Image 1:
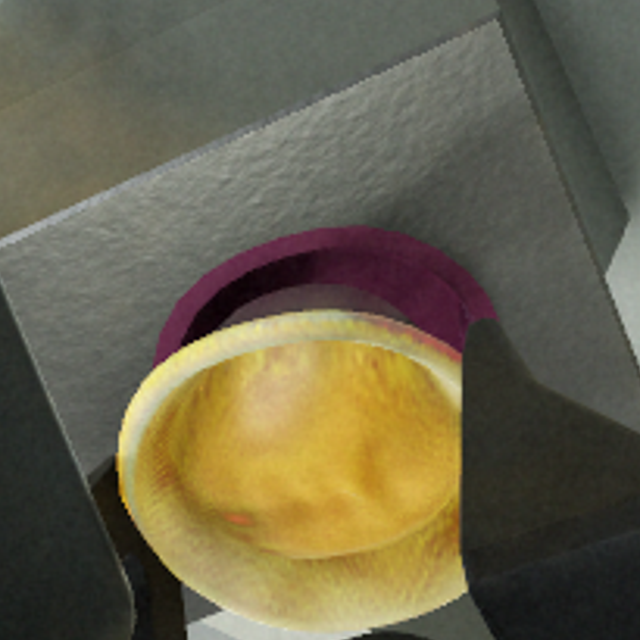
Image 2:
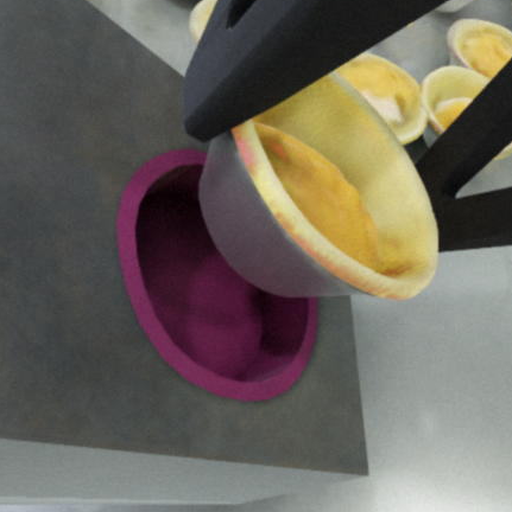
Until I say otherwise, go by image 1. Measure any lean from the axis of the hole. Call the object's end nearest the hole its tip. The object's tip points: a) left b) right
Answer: b

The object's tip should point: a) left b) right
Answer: a

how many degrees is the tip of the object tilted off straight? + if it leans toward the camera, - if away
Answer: -3°

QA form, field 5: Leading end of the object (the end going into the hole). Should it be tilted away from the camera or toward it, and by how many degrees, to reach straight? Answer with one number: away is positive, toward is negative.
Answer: -3°

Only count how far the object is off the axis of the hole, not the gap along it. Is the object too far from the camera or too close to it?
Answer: Too close to the camera, by 6 mm.

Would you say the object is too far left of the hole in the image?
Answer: Yes

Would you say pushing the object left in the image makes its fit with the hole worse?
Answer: Yes
